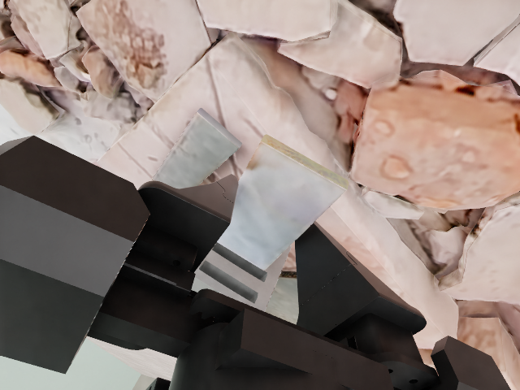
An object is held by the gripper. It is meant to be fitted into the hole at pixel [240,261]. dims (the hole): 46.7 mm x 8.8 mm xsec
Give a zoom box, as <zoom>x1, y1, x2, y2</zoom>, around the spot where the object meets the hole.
<zoom>160, 110, 350, 300</zoom>
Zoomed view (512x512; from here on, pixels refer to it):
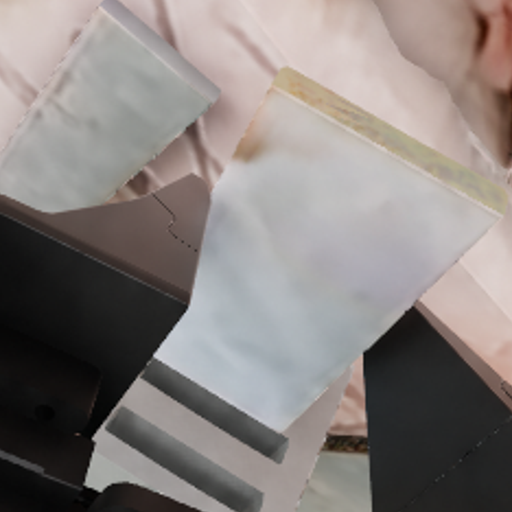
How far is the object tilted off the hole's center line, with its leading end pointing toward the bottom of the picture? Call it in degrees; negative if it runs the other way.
-2
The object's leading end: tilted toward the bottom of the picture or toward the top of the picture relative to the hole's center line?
up
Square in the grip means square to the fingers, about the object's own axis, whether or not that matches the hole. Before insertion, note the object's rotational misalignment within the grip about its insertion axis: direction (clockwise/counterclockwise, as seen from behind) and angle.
Clockwise, 11°
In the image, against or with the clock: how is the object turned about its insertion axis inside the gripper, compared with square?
with the clock
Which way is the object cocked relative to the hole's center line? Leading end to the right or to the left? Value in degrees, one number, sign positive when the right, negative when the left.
+1
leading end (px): (210, 378)
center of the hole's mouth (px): (215, 409)
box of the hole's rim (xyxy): [137, 353, 291, 466]
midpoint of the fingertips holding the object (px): (299, 248)
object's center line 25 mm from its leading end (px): (241, 336)
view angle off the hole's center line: 30°
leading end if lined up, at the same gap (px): (239, 380)
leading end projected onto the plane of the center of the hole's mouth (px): (187, 408)
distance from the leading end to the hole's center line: 8.2 mm
